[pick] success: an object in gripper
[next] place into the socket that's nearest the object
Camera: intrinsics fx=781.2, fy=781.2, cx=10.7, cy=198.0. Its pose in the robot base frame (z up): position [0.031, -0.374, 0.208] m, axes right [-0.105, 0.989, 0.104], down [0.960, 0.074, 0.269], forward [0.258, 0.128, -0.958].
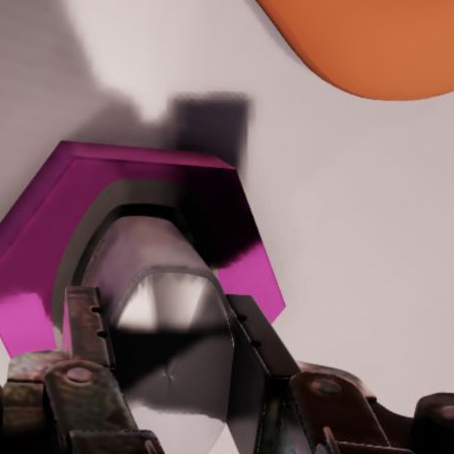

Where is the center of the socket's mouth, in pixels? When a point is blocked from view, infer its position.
(135, 298)

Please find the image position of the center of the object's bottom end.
(136, 304)

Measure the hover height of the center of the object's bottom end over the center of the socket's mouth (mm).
6.6 mm

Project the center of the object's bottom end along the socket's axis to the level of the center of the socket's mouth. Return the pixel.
(129, 294)

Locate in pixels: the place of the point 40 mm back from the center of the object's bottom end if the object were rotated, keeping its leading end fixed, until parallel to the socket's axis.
(185, 381)

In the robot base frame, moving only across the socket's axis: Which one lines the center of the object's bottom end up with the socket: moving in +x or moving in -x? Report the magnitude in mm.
+x, 0.9 mm

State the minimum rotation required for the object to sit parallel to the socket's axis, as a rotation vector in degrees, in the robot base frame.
[-7, 4, 0]

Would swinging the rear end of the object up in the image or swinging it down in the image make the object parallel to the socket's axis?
Down

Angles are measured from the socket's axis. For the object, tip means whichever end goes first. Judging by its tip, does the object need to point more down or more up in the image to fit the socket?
up

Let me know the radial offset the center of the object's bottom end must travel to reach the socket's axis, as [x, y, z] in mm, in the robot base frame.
[0.9, 1.7, 0.0]

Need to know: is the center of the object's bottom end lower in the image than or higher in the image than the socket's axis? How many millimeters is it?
Higher, 1.1 mm

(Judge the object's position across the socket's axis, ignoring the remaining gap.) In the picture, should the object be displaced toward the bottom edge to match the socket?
Yes

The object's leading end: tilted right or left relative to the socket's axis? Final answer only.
Right

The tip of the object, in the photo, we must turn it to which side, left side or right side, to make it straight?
left

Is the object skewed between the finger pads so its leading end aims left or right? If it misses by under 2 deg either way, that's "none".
none
